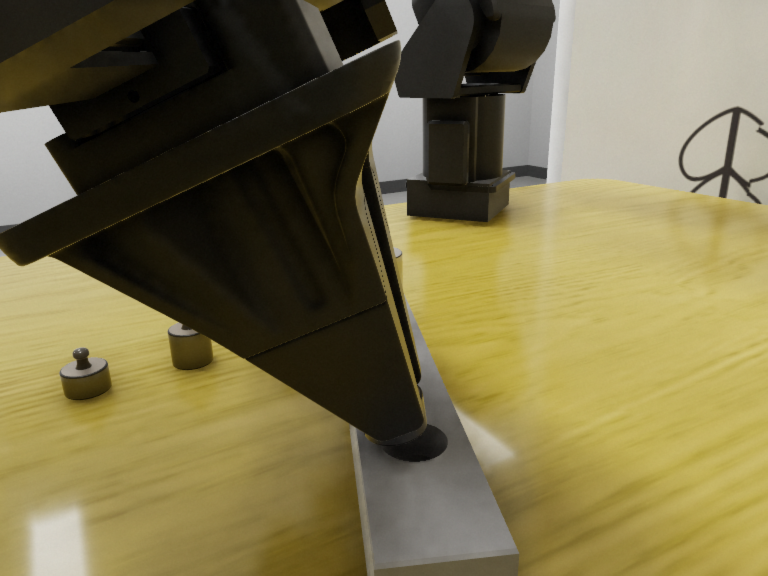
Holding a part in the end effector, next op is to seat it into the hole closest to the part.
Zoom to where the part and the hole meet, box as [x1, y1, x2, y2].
[300, 330, 480, 510]
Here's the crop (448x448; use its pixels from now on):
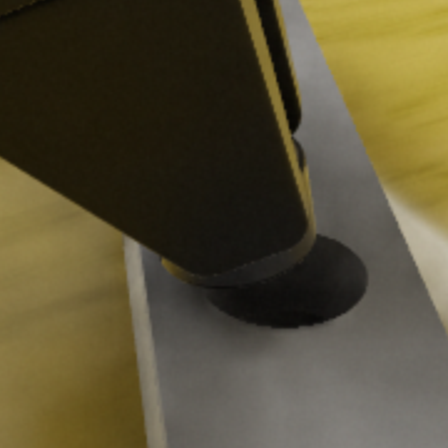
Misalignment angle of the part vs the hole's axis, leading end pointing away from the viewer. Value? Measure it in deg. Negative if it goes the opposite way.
+1.5
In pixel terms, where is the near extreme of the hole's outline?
x=285, y=327
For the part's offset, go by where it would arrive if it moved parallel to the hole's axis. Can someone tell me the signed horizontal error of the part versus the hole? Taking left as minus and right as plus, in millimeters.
-4 mm
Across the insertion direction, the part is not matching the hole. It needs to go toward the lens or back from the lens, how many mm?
Toward the lens, 1 mm.
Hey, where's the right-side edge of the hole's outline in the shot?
x=367, y=275
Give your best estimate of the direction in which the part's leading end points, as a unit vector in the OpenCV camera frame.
[0.15, 0.92, 0.36]
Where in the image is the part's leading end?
x=238, y=243
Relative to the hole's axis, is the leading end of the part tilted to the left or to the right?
right
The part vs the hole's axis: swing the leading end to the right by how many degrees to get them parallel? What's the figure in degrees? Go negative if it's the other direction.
-7.7
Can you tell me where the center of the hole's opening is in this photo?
x=283, y=275
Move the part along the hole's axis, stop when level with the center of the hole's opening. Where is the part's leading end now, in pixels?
x=238, y=266
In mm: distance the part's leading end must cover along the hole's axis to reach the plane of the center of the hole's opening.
3 mm
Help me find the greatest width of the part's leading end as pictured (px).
159
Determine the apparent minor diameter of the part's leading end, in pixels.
92
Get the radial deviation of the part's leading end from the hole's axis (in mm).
4
